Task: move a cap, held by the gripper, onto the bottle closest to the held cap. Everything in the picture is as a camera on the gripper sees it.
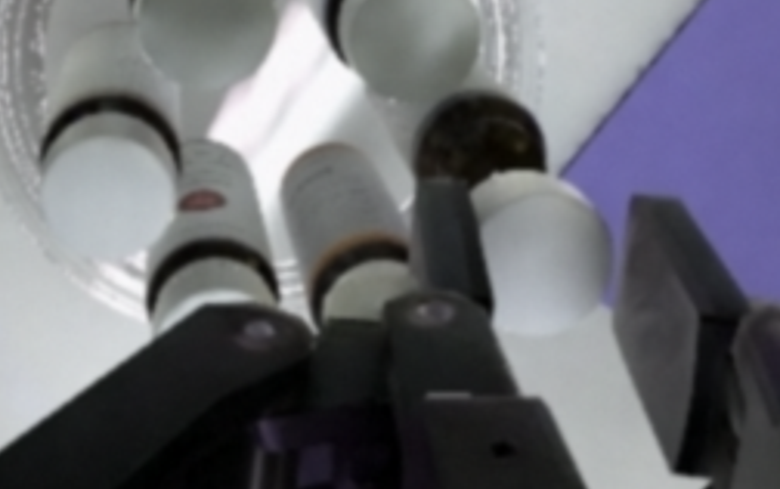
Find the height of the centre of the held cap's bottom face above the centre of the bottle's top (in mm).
27.0
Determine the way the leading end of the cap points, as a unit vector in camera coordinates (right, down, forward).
[-0.10, -0.23, 0.97]
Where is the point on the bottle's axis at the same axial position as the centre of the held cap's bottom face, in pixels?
[543, 239]
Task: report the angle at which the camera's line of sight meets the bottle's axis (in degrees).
25
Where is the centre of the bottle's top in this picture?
[495, 178]
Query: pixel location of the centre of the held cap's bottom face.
[518, 236]
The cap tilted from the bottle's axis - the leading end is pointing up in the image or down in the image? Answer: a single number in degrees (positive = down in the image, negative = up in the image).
6
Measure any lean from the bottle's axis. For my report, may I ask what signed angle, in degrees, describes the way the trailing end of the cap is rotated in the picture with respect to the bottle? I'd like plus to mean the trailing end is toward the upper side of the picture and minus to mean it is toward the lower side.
+6°
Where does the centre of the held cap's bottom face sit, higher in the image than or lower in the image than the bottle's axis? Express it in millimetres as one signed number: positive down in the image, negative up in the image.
-0.6
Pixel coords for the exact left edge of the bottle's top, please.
[443, 181]
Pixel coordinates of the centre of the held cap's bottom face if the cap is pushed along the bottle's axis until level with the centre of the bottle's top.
[473, 176]
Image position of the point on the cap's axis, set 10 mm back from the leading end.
[535, 257]
